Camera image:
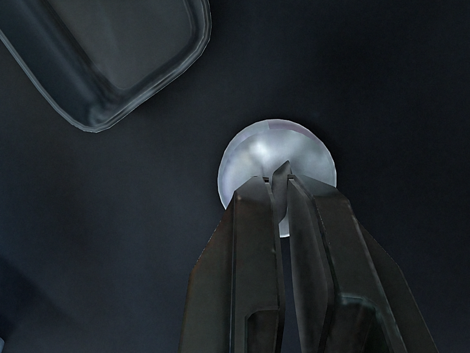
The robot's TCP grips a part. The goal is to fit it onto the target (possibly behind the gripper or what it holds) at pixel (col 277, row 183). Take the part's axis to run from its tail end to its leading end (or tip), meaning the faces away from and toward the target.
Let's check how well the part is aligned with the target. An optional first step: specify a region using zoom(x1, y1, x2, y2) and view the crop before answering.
zoom(180, 70, 390, 280)
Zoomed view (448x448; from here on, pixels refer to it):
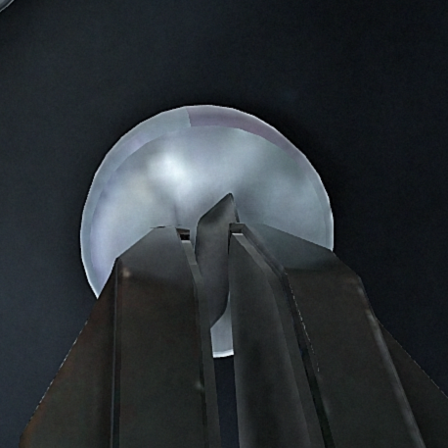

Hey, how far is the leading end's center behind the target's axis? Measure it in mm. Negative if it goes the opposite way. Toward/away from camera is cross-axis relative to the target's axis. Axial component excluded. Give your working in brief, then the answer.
Leading end at (213, 262), target at (207, 243)
Gap along the axis ≈ 7.8 mm
Pushed straight on, it lands at (208, 246)
Its miss has a component of 3.8 px away from the viewer
Scale that way ≈ 6.73 px/mm
Offset = 3.8 / 6.73 = 0.6 mm
Answer: 0.6

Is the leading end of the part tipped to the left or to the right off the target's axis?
Left

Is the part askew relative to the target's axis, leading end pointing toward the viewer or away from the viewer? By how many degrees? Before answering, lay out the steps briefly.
Leading end at (213, 262)
10 mm back along its center line: (221, 261)
If it were straight, that would be at (220, 286)
The difference has a component of 22.8 px toward the viewer
At about 7.82 px/mm, that's 22.8 / 7.82 = 2.9 mm
Its tail end leans asin(2.9 / 10) = 17° that way, so its leading end points away from the viewer
Answer: Away, 17°

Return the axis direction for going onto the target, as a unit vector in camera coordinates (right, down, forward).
[0.03, -0.25, 0.97]

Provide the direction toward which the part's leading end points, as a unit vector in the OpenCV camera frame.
[0.01, 0.06, 1.00]
